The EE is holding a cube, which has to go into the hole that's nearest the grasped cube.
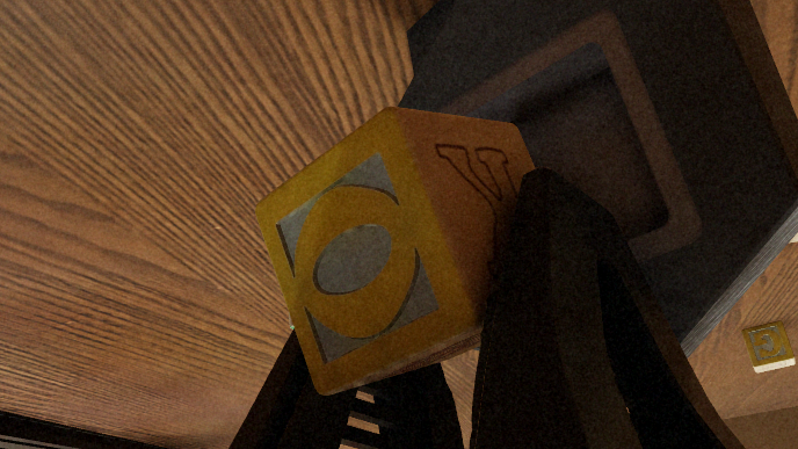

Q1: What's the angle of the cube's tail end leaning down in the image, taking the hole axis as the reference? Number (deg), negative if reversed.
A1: 0
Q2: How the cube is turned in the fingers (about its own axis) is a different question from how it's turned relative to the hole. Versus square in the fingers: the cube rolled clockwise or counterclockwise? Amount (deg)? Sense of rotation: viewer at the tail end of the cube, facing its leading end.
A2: Counterclockwise, 2°
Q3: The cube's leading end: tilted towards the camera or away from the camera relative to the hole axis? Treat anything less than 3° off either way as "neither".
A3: neither
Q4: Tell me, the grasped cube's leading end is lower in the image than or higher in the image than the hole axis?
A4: Lower
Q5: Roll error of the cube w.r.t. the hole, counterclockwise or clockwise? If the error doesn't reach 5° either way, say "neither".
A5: neither
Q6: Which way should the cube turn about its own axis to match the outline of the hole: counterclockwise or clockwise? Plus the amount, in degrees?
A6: Clockwise, 3°
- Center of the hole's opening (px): (548, 170)
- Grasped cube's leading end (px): (477, 245)
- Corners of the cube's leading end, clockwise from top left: (382, 202), (515, 118), (592, 297), (443, 362)
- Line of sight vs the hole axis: 27°
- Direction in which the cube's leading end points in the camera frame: [0.62, -0.06, 0.79]
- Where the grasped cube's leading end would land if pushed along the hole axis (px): (552, 237)
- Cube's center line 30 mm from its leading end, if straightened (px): (355, 258)
